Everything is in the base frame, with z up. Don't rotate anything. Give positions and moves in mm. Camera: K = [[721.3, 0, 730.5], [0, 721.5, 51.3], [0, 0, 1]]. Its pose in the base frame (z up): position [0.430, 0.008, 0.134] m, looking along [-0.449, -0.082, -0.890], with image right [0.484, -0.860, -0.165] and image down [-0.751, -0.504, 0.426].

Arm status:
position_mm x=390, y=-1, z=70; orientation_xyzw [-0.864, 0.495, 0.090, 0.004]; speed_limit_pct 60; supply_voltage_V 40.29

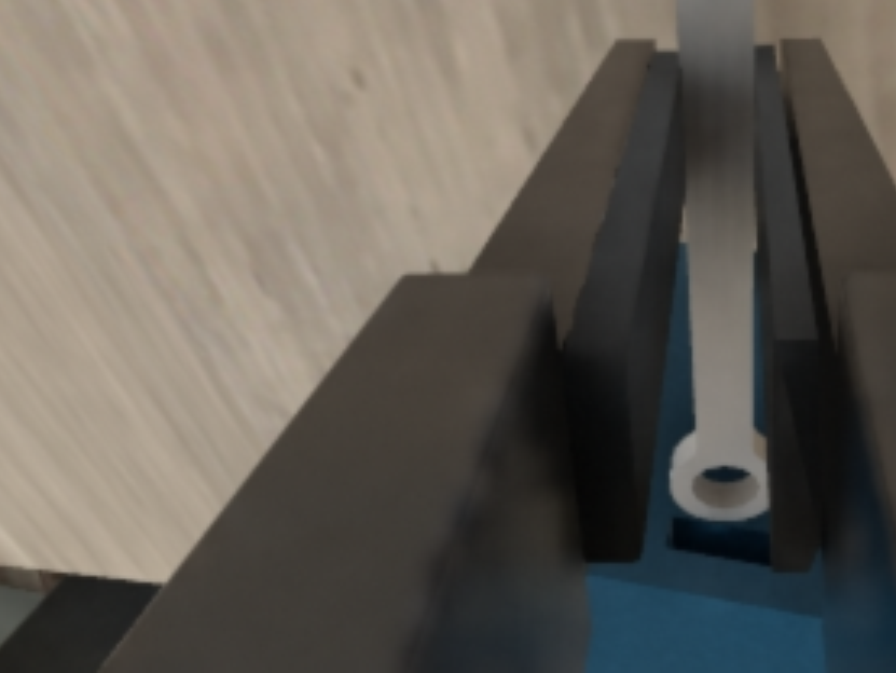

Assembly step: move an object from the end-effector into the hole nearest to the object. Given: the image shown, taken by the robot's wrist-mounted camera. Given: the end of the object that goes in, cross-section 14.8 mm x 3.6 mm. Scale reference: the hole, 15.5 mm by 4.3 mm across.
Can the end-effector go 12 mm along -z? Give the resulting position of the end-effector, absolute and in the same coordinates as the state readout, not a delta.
x=390, y=-1, z=58
